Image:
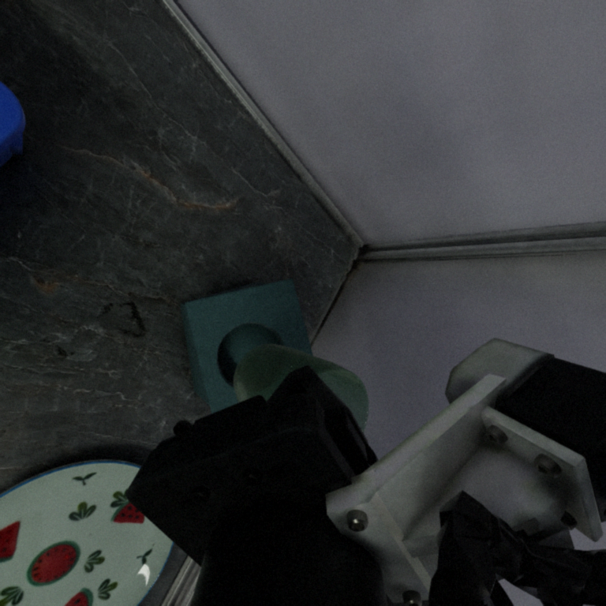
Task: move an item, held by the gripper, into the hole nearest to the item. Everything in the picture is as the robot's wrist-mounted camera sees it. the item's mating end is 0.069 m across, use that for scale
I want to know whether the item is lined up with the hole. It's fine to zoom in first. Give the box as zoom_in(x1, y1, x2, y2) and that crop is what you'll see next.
zoom_in(180, 290, 340, 450)
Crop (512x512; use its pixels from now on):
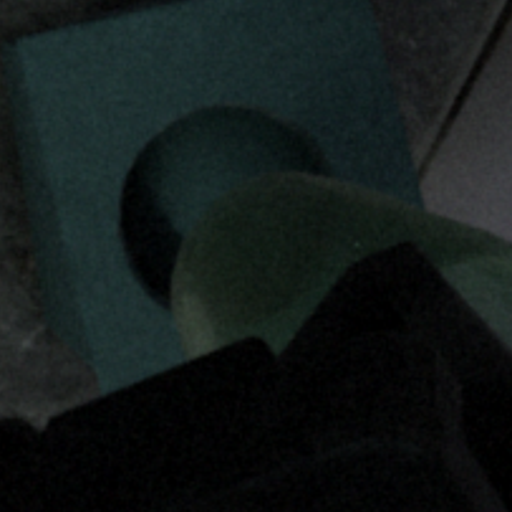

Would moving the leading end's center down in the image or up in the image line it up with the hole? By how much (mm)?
Up, 14 mm

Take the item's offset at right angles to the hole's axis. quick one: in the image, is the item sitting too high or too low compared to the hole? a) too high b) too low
b

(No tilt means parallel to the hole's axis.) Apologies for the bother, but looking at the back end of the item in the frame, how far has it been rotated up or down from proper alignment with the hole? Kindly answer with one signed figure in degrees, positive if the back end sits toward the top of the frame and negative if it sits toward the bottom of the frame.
-17°

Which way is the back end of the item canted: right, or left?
It's canted right.

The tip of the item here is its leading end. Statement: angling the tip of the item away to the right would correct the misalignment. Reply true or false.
true
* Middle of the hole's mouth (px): [232, 213]
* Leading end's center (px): [269, 270]
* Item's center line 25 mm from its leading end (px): [309, 306]
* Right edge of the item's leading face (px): [359, 253]
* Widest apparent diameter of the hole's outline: 229 px
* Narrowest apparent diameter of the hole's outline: 219 px
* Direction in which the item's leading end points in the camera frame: [-0.53, -0.19, 0.83]
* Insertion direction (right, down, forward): [-0.23, 0.12, 0.97]

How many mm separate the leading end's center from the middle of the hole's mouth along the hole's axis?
Can't tell exactly from nearly end-on: probably 24 to 57 mm. A look from the side would settle it.
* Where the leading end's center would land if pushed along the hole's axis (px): [259, 258]
